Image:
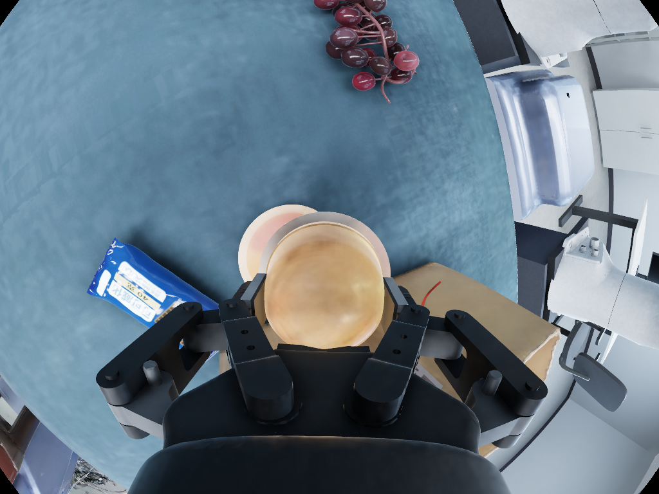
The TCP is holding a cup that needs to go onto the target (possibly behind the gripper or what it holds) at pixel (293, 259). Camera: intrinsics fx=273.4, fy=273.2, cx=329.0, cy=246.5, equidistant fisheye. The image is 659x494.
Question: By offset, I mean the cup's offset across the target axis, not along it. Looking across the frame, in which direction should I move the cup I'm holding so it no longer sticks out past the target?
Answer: To the left.

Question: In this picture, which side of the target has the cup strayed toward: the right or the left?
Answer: It has strayed toward the right.

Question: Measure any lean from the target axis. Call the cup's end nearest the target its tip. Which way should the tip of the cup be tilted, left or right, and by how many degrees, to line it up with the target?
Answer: Left, 19 degrees

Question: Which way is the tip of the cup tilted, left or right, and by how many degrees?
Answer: Right, 19 degrees

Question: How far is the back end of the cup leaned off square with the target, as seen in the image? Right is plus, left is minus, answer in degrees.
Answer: -19°
